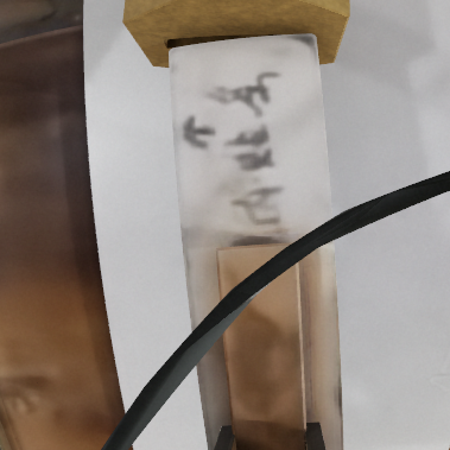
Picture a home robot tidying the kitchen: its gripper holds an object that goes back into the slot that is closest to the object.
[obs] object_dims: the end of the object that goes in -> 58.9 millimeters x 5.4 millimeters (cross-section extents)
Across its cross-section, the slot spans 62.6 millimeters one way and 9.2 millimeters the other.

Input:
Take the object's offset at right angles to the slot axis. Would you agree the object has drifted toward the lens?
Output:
Yes

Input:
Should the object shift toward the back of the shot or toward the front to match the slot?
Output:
Toward the back

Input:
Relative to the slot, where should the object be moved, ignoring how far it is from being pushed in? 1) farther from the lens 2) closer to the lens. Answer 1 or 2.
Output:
1

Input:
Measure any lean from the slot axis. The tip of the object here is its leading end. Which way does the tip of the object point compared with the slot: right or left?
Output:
Left

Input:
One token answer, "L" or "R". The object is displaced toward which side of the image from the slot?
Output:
R
